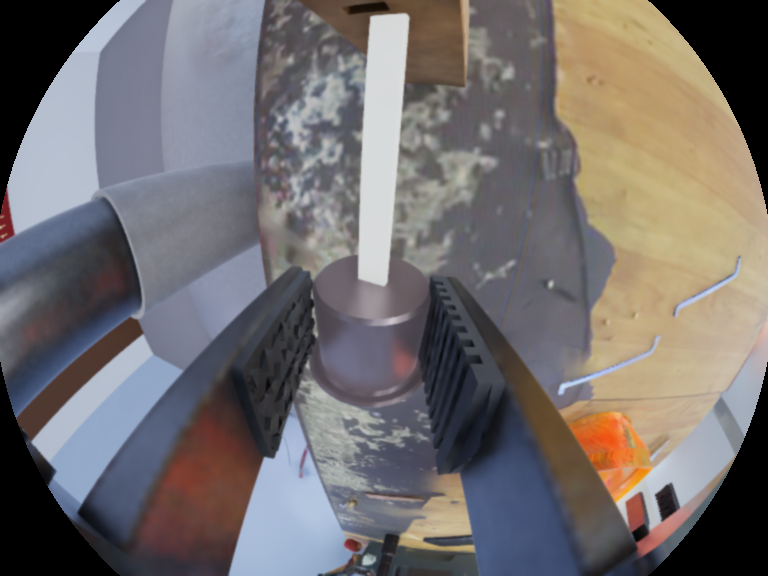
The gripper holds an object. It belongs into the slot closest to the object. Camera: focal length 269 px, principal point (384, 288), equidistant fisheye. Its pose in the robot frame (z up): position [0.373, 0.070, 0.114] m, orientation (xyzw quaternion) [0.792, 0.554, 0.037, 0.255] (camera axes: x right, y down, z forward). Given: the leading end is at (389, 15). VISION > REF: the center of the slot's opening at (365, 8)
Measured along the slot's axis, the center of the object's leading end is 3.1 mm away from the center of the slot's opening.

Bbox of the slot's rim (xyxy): [340, 1, 390, 14]
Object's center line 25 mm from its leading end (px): (381, 132)
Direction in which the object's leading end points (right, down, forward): [0.06, -0.81, -0.58]
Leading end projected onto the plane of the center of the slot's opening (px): (390, 4)
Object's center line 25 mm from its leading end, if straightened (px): (380, 131)
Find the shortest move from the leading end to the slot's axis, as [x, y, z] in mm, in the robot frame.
[-2.4, -4.7, -1.1]
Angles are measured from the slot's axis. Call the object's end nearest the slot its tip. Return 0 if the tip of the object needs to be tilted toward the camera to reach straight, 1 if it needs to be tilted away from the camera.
1
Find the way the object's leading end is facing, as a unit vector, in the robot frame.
[-0.87, 0.48, 0.13]
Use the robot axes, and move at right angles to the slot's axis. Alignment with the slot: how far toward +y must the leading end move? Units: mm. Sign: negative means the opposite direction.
-5
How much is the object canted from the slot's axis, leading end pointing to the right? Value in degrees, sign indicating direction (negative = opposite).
-1
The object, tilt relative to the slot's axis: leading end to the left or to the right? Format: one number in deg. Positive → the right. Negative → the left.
-1
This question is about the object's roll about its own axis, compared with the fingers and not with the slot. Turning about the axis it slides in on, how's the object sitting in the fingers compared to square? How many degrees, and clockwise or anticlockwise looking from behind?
22 degrees anticlockwise
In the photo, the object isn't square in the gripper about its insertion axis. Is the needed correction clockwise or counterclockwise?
Clockwise
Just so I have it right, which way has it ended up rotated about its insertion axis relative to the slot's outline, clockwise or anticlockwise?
Anticlockwise
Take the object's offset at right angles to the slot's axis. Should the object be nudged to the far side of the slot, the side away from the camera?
Yes
